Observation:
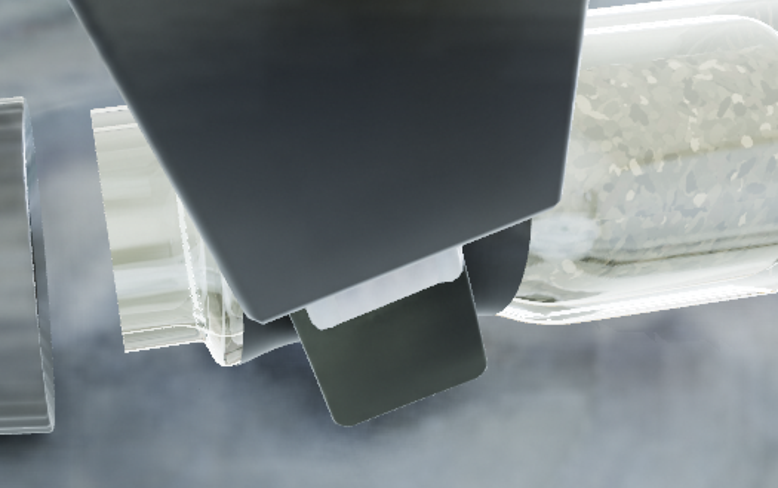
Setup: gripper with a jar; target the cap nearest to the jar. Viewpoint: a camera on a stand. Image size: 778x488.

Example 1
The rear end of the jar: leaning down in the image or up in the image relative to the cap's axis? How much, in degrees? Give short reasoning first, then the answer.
Leading end at [107, 232]
50 mm back along its center line: [459, 185]
If it were straight, that would be at [456, 208]
The difference has a component of 22.5 px up in the image
At about 7.05 px/mm, that's 22.5 / 7.05 = 3.2 mm
Its rear end leans asin(3.2 / 50) = 4° that way, so its leading end points down in the image
=> 4° up

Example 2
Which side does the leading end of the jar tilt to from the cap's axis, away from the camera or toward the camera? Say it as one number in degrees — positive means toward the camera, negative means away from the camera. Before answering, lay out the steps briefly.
If it were straight, the jar would be seen about 92° from end-on
It's seen about 90° from end-on
Its rear end leans 92 - 90 = 2° toward the camera, so its leading end points away from the camera
=> -2

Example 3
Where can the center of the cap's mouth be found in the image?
[39, 264]

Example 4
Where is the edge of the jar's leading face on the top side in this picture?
[90, 110]

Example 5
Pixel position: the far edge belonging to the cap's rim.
[45, 262]

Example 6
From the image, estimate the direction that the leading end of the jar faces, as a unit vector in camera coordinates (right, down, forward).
[-0.99, 0.14, -0.09]

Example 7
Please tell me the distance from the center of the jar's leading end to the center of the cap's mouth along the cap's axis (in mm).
9.4

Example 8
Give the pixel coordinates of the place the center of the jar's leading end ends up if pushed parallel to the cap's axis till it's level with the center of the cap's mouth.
[38, 237]
